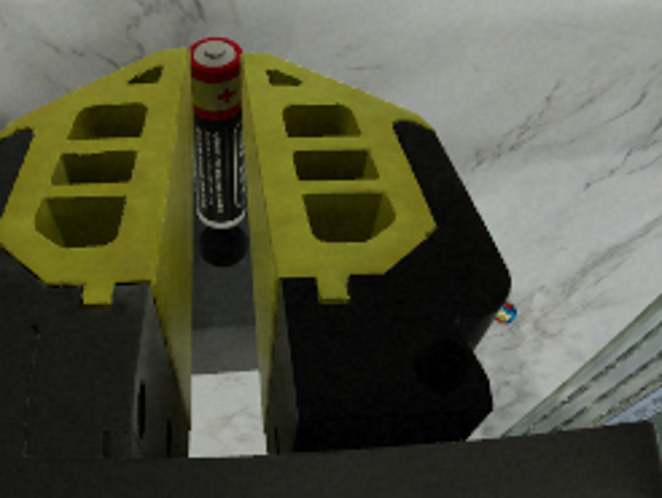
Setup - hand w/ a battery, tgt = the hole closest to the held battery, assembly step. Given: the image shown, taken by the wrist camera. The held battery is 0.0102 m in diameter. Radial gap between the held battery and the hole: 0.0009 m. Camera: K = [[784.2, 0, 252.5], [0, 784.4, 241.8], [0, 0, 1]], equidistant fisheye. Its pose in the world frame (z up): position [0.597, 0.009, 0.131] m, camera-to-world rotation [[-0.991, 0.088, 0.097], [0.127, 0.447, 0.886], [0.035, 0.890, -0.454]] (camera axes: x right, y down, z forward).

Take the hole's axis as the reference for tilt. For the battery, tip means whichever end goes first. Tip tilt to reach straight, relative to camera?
10° away from the camera.
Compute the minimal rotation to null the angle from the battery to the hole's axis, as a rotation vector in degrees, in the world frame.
[-10, 1, 0]
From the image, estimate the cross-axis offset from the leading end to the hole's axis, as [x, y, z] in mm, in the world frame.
[0.4, -0.1, -1.9]
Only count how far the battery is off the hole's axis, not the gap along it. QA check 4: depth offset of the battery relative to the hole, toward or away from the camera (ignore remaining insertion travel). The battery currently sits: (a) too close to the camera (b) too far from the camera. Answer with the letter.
a
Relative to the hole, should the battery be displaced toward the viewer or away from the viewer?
Away from the viewer
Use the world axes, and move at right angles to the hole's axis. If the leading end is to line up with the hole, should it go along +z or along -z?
-z
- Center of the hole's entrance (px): (222, 244)
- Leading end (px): (221, 212)
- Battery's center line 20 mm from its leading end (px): (218, 147)
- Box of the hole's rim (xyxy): [197, 222, 248, 267]
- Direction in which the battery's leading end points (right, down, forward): [0.00, 0.60, 0.80]
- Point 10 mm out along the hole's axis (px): (221, 224)
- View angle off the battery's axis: 39°
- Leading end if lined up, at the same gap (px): (219, 204)
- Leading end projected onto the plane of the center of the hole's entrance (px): (224, 251)
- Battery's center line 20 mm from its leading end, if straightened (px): (218, 161)
